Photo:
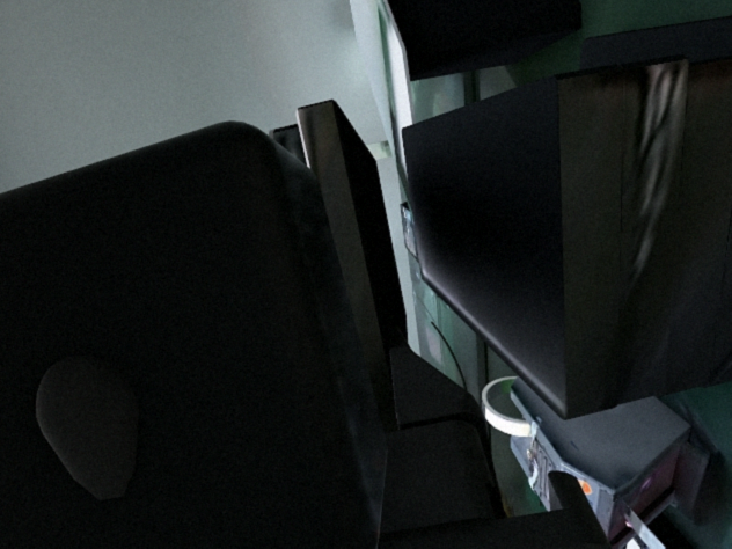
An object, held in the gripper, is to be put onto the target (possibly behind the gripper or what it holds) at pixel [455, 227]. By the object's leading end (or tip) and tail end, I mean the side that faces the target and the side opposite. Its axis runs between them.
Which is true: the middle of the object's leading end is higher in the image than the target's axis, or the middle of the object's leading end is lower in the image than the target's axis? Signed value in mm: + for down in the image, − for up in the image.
14.0
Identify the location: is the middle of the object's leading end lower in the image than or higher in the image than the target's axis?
lower
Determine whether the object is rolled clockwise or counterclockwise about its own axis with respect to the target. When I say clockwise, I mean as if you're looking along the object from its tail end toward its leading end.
counterclockwise
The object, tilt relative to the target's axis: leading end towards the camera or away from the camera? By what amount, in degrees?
towards, 12°
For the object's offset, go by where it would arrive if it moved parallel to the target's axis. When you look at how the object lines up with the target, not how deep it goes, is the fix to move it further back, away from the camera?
Yes
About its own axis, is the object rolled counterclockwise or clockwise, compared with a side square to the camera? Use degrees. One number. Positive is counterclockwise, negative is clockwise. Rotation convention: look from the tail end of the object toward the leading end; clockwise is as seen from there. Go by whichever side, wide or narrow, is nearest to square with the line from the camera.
-9
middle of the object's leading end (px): (388, 261)
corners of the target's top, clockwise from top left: (400, 128), (557, 71), (567, 427), (421, 279)
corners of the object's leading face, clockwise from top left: (333, 95), (376, 159), (406, 315), (418, 504)
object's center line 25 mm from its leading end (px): (352, 268)
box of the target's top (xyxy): [400, 71, 567, 427]
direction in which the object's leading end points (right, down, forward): [0.97, -0.18, -0.13]
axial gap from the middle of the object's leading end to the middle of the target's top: 55.9 mm
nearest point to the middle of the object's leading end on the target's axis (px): (380, 242)
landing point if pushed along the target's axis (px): (468, 245)
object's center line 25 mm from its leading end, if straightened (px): (352, 269)
